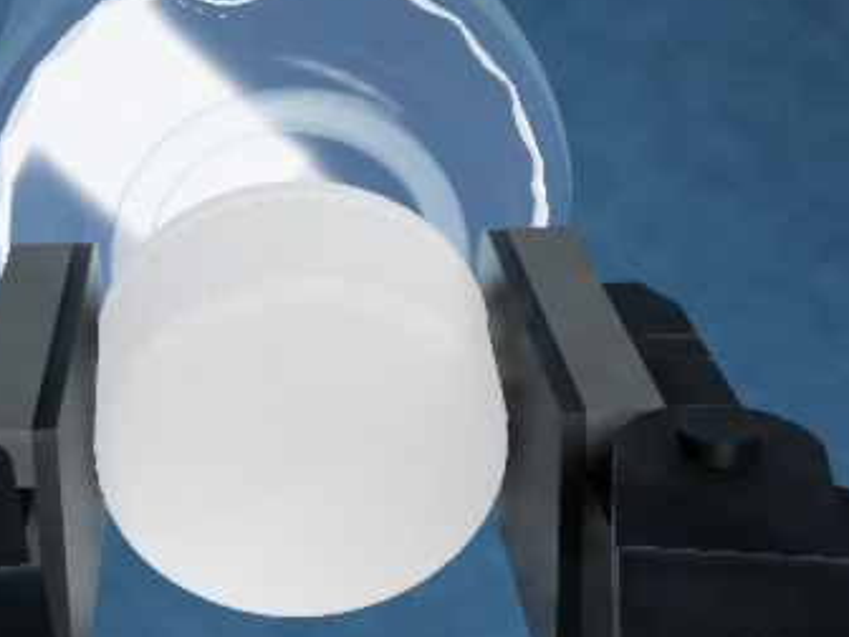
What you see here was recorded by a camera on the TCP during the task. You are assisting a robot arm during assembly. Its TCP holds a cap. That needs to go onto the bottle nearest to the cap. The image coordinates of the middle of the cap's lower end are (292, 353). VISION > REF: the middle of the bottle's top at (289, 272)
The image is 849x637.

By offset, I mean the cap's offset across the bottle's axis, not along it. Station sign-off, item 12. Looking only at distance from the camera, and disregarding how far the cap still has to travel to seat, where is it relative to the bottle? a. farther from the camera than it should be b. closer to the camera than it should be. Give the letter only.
a

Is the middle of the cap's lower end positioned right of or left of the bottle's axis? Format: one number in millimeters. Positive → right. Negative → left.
-0.5

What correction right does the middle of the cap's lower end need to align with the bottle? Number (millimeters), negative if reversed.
0.5

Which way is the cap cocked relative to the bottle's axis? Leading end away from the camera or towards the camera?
Towards
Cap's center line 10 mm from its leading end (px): (299, 424)
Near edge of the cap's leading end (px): (274, 180)
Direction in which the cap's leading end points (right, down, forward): [-0.01, -0.47, 0.88]
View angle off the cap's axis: 33°
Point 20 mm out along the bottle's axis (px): (299, 367)
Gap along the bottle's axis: 12.8 mm
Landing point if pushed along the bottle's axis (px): (286, 294)
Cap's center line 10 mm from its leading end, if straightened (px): (297, 406)
